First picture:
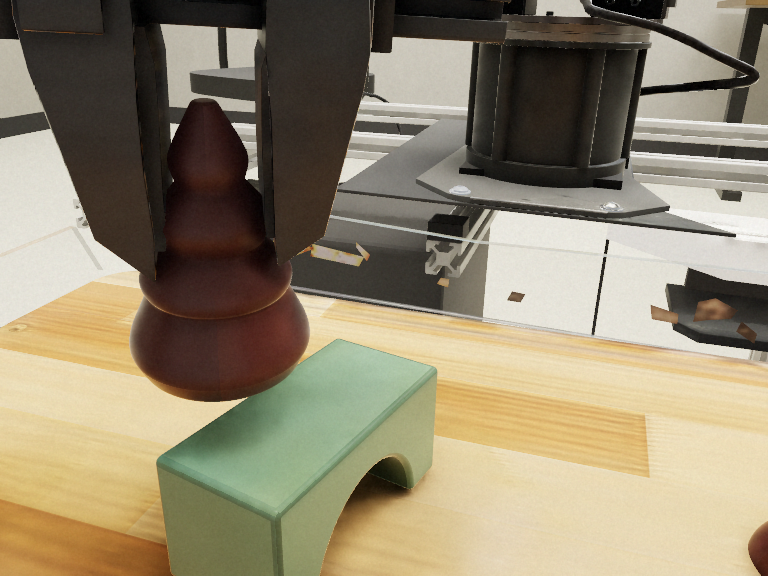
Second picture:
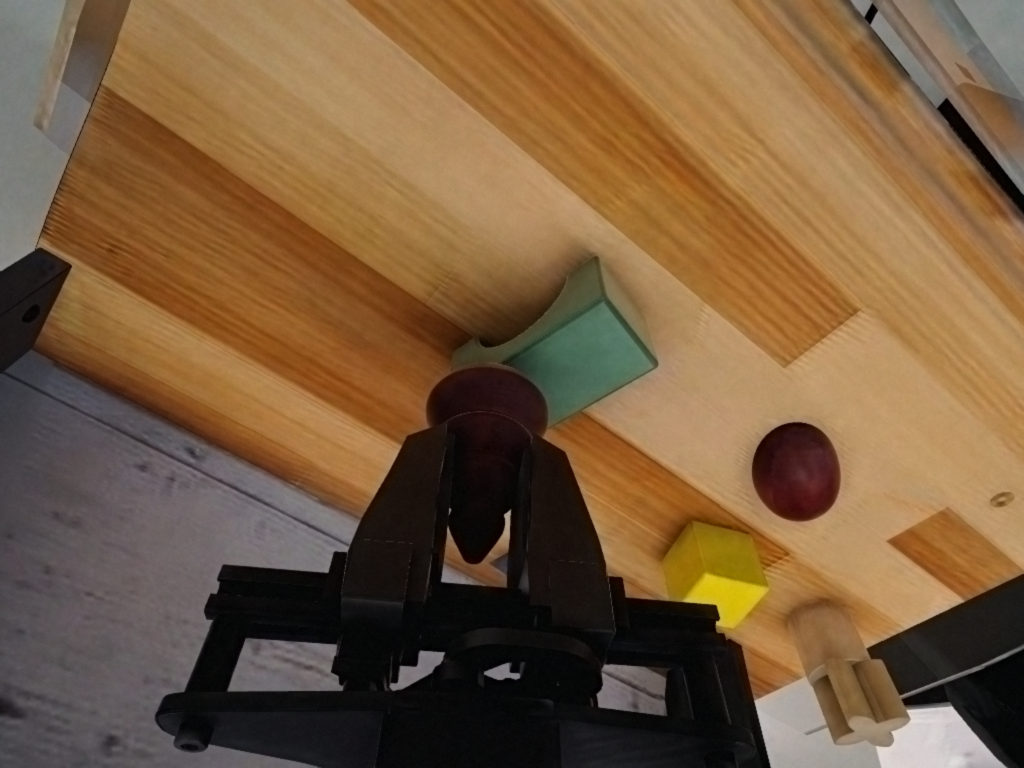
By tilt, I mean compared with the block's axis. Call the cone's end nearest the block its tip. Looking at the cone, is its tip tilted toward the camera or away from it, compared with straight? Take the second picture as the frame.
toward

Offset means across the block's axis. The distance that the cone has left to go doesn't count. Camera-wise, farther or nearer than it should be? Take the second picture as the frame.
Nearer

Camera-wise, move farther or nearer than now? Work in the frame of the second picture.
Farther

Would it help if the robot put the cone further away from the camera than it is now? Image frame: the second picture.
Yes

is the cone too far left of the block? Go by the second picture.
yes

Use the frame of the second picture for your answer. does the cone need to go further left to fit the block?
no

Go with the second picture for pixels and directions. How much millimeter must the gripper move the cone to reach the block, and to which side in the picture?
17 mm to the right
